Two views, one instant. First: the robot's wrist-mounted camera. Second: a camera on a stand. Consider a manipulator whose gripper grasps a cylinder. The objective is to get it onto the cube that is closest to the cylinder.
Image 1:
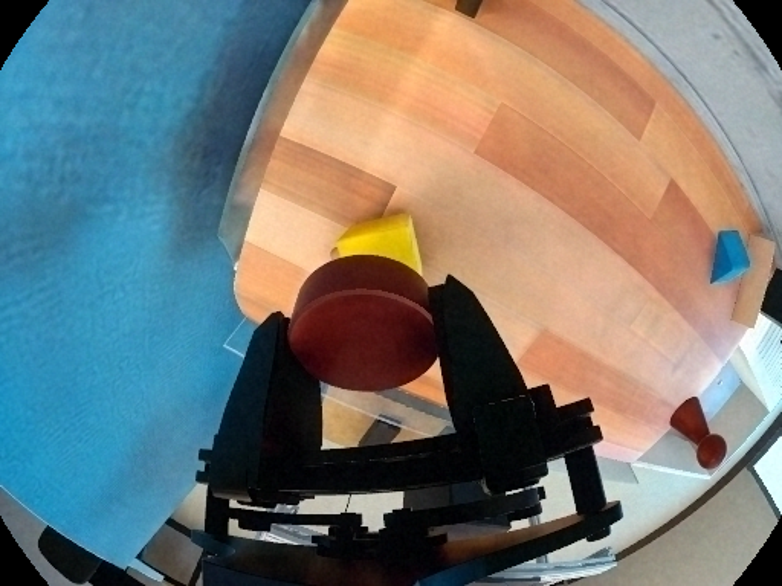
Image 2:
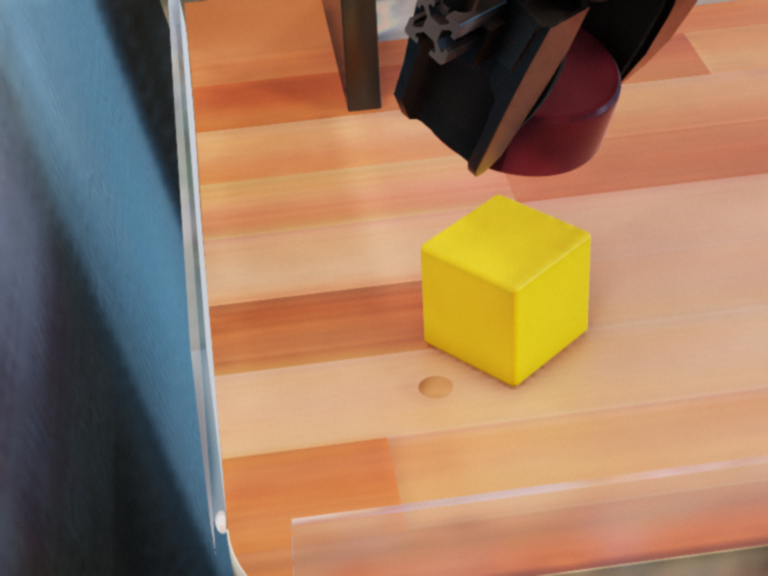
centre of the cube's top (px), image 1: [379, 266]
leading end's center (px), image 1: [365, 310]
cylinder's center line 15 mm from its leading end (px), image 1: [364, 347]
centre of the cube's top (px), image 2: [505, 238]
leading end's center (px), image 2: [509, 117]
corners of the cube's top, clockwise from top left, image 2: [417, 244], [497, 191], [592, 232], [514, 289]
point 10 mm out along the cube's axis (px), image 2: [505, 202]
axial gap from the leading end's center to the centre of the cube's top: 3.35 cm
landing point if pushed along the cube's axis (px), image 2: [509, 242]
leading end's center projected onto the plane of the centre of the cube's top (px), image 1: [378, 271]
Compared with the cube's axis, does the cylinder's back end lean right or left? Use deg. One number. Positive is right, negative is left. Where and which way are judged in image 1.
11
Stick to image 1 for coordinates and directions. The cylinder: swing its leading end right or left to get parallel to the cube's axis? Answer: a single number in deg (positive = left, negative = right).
-11
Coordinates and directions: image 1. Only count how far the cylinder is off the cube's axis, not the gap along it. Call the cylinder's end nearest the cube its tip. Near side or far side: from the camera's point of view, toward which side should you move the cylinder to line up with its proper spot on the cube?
Near side
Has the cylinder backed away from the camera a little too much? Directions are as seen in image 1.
Yes
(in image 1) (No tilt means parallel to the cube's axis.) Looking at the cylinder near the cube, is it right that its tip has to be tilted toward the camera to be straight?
No
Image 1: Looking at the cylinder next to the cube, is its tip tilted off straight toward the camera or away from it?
Its tip is tilted off toward the camera.
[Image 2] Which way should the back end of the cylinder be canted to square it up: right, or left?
It should be canted left.
